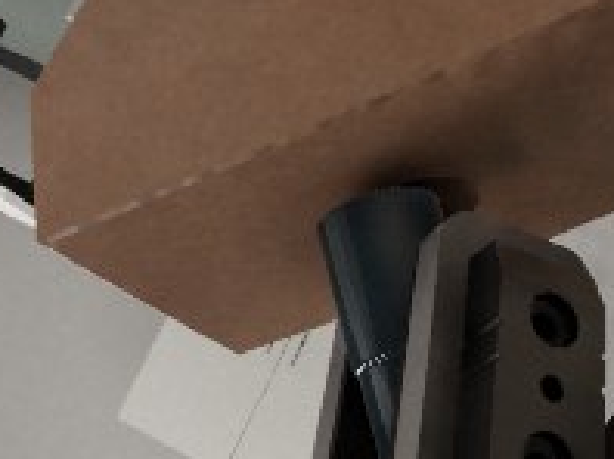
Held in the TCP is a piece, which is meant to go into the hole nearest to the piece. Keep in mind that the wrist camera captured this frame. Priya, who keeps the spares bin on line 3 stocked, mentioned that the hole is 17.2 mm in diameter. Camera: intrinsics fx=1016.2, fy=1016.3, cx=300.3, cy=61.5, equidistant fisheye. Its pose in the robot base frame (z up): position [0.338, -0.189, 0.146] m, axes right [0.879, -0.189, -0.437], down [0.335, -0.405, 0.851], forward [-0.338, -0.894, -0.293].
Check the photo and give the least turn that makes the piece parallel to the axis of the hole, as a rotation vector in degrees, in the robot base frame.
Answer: [-5, 0, 4]
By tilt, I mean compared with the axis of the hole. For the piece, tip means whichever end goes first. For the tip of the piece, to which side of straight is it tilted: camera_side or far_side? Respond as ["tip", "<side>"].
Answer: ["tip", "camera_side"]
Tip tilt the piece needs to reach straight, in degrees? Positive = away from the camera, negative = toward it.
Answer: +7°
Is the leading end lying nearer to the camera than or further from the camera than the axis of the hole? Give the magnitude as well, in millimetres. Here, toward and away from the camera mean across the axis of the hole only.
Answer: nearer, 8 mm
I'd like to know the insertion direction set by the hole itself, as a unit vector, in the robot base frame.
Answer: [-0.63, -0.19, -0.76]
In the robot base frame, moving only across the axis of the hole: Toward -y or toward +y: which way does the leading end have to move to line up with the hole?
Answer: -y
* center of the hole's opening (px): (418, 211)
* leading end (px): (376, 214)
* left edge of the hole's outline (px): (356, 228)
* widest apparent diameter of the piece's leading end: 127 px
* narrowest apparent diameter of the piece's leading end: 45 px
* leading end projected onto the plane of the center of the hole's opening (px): (371, 194)
